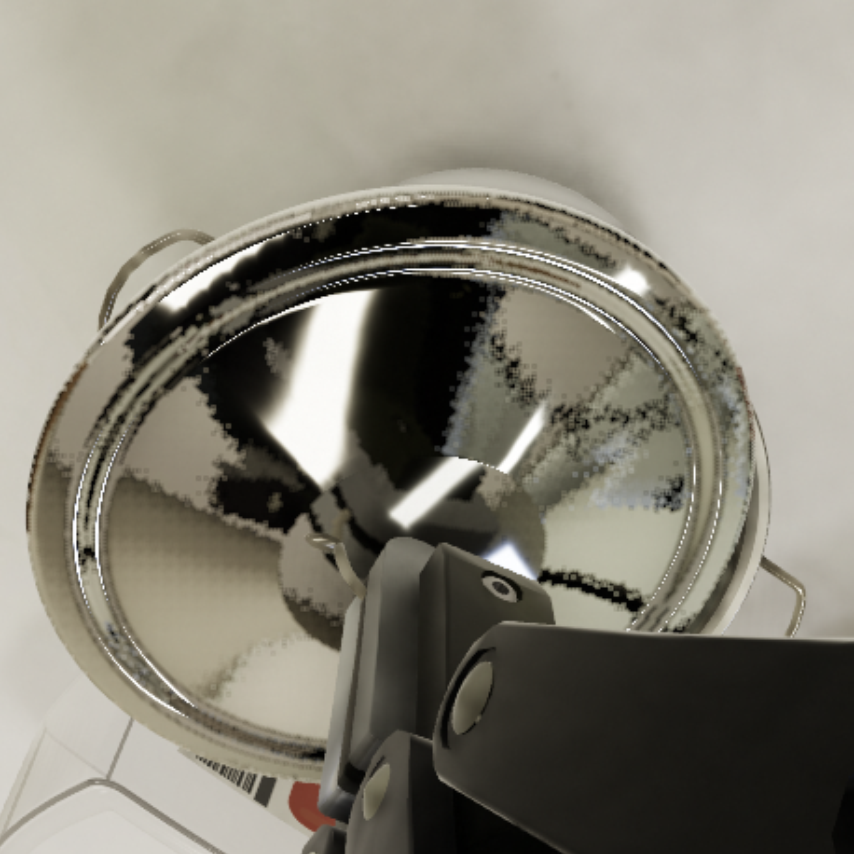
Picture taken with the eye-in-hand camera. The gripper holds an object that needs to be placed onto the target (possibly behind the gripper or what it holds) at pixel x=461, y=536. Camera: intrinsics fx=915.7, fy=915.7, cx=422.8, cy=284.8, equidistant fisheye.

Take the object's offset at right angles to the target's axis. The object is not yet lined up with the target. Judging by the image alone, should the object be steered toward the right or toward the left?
Toward the right
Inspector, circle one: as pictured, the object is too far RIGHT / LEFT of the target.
Left
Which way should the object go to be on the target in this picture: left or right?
right
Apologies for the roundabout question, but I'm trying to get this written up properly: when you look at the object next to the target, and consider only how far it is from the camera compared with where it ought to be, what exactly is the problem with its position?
It's too close to the camera
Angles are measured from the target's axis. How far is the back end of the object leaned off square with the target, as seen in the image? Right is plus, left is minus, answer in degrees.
17.1°
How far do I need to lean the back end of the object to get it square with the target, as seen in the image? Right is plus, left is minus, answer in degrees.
-17.1°
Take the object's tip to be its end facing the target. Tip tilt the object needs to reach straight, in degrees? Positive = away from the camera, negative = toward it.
+3.5°
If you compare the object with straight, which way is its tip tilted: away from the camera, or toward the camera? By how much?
Toward the camera, 3.5 degrees
